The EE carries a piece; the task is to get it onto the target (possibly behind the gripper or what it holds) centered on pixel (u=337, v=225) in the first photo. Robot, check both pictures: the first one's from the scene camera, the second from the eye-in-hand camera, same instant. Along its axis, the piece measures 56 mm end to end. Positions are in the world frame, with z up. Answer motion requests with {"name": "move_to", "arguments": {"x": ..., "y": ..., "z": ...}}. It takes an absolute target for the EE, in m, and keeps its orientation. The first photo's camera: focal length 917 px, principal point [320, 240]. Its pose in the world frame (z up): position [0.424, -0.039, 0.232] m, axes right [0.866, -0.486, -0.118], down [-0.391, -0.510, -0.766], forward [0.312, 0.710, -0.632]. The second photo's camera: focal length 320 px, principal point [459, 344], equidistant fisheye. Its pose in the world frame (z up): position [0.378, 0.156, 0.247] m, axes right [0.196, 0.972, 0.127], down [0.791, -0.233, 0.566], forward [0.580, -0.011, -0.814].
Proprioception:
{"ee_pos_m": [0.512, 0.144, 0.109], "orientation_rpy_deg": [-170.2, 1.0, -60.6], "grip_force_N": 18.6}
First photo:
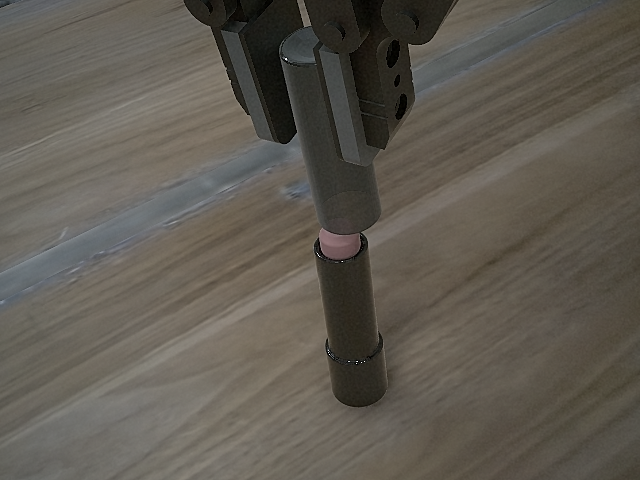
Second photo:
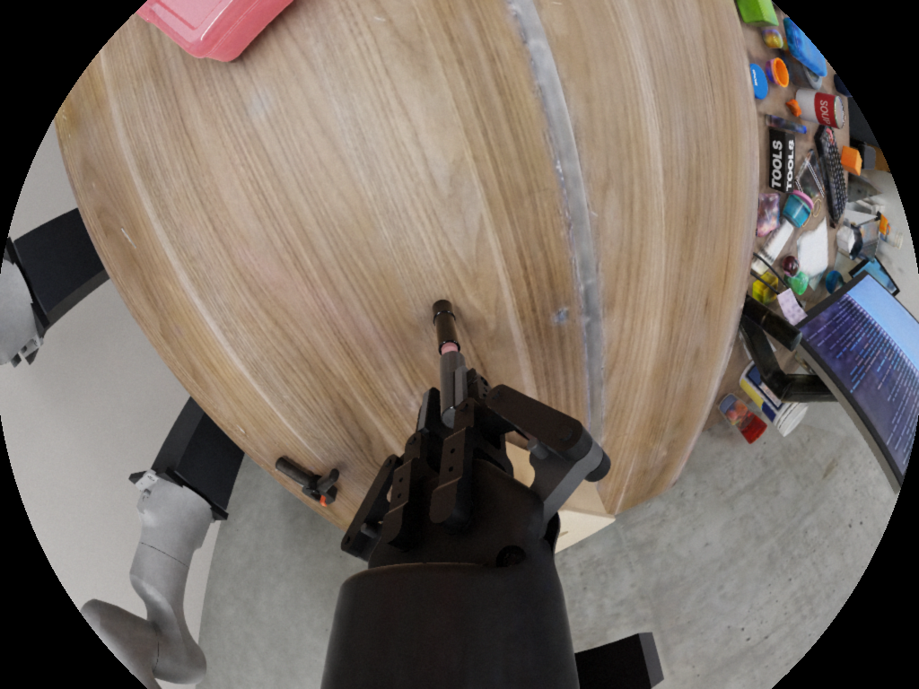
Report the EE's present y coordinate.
0.144

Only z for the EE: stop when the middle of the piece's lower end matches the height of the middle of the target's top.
{"name": "move_to", "arguments": {"x": 0.512, "y": 0.144, "z": 0.106}}
